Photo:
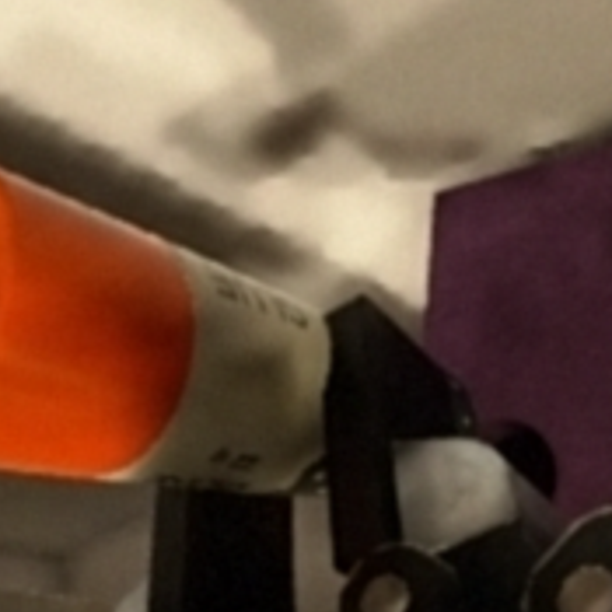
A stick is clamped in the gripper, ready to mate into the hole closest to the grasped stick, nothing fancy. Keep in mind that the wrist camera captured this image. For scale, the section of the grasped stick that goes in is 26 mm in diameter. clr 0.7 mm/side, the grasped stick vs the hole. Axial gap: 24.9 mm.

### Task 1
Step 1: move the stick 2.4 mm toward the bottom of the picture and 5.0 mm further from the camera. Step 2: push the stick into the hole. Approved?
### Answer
No. That move goes the wrong way. Swing the stick's back end 5° toward the top of the picture and 10° further from the camera, pivoting on its leading end. Move the stick 2.4 mm toward the bottom of the picture and 5.0 mm nearer to the camera. Then guide it straight in.
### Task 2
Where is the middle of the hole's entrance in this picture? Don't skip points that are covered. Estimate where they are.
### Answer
(494, 482)
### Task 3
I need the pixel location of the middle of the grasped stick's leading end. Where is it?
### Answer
(412, 432)
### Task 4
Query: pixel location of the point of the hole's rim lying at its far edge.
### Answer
(443, 459)
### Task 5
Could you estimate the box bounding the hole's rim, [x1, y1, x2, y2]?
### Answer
[437, 417, 556, 549]
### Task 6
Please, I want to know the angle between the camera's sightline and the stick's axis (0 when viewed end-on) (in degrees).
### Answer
28
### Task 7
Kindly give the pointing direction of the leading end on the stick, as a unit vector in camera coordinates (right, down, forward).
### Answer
[0.44, 0.13, 0.89]
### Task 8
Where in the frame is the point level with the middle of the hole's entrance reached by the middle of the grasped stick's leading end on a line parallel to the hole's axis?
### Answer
(480, 463)
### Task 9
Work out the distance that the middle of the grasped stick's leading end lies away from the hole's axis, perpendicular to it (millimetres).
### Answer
5.6
